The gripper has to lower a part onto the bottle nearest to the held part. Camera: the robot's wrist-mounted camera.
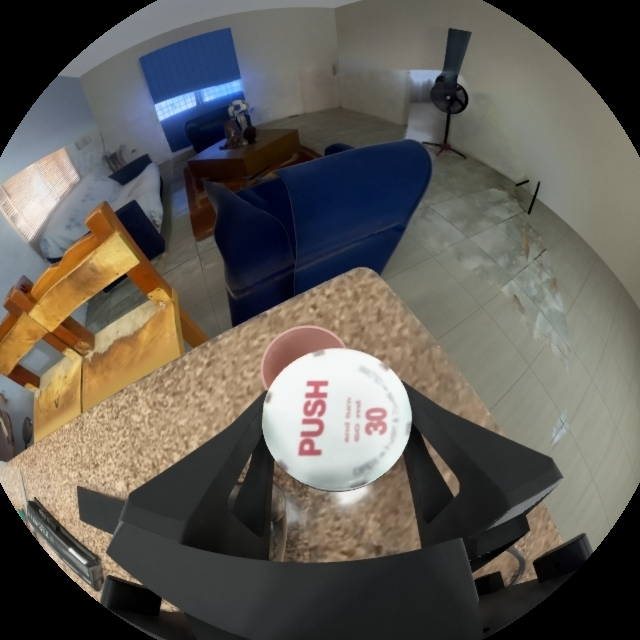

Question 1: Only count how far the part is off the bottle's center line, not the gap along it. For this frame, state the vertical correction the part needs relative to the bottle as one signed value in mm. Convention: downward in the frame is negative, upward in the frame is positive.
+33.5 mm
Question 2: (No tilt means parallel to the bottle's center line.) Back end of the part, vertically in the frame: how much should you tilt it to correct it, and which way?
6°, down
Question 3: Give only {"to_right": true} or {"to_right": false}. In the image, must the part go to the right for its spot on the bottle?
{"to_right": false}
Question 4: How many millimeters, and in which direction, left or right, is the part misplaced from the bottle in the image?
16.9 mm, right
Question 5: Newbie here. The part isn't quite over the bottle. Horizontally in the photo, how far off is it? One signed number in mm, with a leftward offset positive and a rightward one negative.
-16.9 mm
